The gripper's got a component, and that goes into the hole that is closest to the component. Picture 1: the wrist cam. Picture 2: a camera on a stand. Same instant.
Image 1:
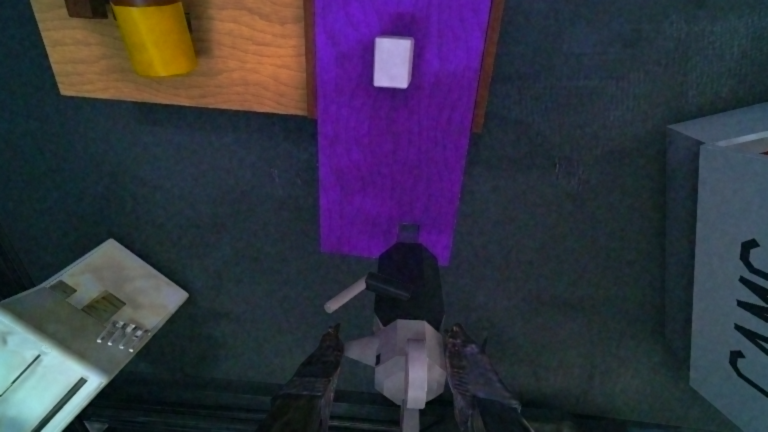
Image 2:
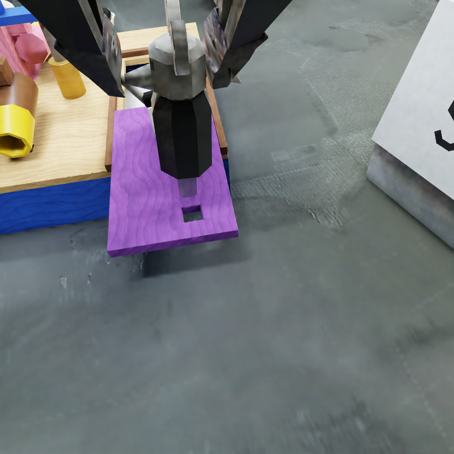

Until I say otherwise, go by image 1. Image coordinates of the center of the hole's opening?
x=407, y=233

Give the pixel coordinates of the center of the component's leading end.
x=406, y=237

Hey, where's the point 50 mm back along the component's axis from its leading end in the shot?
x=408, y=306

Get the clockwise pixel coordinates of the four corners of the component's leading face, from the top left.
x=399, y=230, x=415, y=231, x=414, y=244, x=398, y=243

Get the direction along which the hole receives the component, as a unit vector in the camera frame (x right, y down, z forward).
[0.12, -0.45, 0.89]

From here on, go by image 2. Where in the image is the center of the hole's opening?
x=191, y=213

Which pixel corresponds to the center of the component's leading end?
x=188, y=192

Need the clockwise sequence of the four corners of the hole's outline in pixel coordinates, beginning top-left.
x=180, y=207, x=200, y=204, x=202, y=218, x=182, y=222

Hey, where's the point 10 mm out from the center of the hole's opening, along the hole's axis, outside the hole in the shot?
x=189, y=201

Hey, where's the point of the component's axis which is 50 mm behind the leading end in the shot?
x=182, y=118

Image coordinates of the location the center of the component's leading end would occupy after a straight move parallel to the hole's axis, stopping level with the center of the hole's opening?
x=191, y=207

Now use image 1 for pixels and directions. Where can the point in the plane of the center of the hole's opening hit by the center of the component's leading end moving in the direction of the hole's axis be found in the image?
x=408, y=226

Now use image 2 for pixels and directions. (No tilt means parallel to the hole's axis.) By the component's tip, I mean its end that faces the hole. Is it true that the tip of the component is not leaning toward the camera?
Yes

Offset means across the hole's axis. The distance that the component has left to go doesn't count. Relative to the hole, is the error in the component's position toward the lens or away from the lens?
Away from the lens

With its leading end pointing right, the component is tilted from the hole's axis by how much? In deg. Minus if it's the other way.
-5

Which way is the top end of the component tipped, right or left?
It's tipped right.

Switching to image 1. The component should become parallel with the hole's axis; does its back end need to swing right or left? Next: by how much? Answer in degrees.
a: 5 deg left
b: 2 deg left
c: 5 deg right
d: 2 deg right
a
